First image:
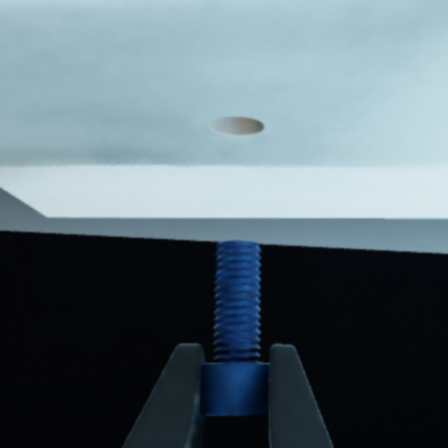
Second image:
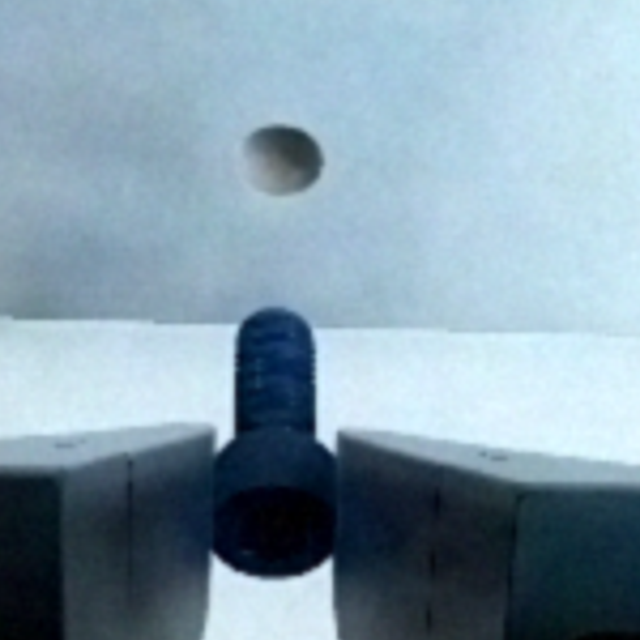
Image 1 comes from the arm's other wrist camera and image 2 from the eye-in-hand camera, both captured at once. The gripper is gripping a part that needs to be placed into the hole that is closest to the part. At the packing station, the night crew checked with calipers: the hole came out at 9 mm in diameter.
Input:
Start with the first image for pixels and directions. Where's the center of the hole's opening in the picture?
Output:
[236, 127]
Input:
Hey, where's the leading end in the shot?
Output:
[238, 245]
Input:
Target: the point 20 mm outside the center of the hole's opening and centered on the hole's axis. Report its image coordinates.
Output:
[234, 245]
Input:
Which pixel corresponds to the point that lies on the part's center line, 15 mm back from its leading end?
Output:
[237, 333]
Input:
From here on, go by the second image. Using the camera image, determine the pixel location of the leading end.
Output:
[275, 339]
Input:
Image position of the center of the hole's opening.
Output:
[278, 162]
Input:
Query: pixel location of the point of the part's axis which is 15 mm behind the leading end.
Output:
[274, 439]
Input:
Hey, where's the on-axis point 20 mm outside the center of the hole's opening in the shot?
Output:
[277, 280]
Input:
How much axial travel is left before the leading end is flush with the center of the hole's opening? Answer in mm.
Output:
18.4 mm
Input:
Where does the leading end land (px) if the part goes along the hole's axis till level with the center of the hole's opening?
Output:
[277, 228]
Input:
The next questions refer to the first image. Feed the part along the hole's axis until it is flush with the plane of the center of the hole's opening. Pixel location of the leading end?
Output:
[240, 143]
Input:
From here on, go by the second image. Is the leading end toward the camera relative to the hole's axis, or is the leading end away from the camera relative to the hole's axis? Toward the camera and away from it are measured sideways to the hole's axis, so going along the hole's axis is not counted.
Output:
away
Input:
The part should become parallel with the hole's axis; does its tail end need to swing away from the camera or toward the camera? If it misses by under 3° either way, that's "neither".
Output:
neither
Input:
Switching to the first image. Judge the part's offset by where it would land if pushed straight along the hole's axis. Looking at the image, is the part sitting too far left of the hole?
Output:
No
